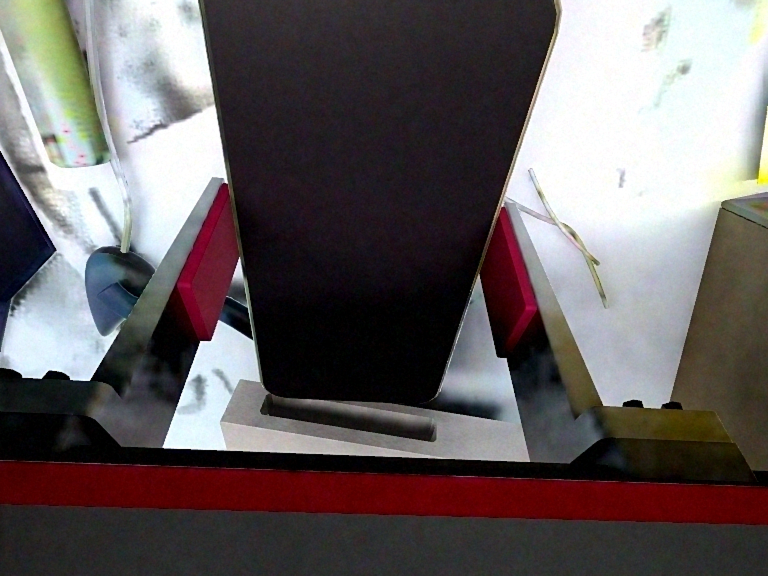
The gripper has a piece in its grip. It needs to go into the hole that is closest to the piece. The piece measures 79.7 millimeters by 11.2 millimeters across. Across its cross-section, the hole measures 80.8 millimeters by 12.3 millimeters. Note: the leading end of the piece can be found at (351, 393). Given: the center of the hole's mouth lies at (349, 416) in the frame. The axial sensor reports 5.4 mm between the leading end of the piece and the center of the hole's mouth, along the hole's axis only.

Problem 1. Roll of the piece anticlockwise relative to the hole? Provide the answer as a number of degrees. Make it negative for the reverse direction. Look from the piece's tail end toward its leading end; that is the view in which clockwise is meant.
7.1

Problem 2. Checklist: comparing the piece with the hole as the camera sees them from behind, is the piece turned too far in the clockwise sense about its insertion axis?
No

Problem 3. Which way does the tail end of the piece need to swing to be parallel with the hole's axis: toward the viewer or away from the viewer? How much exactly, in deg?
Away, 1.0°

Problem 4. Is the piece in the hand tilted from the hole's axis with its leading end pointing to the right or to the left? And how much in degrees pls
Right, 0.6°

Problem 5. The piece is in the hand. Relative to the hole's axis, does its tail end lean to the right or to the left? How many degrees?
Left, 0.6°

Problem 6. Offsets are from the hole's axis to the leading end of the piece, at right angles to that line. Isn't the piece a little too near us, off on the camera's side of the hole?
No

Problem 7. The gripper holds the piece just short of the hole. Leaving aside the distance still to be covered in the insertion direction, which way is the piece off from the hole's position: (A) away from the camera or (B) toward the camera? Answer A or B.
A
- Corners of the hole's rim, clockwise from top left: (267, 391), (436, 418), (436, 442), (258, 414)
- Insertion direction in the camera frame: [-0.11, 0.75, 0.65]
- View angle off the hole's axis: 32.0°
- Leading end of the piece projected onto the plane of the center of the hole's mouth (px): (350, 399)
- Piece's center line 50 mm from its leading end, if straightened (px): (358, 317)
